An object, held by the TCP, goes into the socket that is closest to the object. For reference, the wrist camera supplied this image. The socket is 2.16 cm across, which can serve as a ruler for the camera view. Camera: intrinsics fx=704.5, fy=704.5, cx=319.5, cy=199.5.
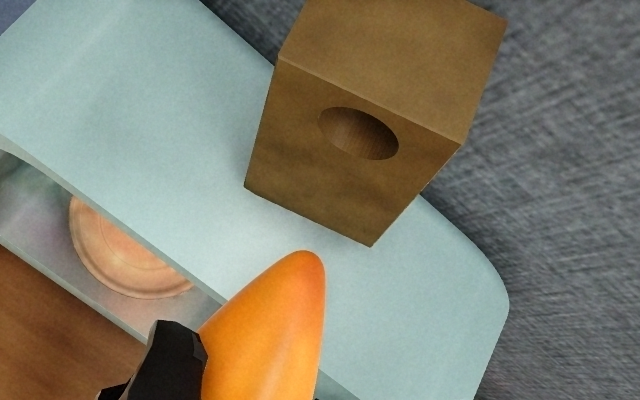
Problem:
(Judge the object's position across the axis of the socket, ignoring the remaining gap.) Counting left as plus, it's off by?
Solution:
-1.6 mm
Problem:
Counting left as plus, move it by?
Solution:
1.6 mm
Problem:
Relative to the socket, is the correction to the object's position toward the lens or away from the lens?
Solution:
Away from the lens
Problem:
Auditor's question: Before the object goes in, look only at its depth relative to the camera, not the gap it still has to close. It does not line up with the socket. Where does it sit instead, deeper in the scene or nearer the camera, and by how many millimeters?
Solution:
Nearer the camera, 3.0 mm
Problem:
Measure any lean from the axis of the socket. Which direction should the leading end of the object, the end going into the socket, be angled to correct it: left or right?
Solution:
left
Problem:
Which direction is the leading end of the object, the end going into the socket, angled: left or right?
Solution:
right
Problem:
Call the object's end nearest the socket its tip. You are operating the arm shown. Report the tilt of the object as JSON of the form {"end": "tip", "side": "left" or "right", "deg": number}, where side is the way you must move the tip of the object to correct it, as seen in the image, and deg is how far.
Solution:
{"end": "tip", "side": "left", "deg": 4}
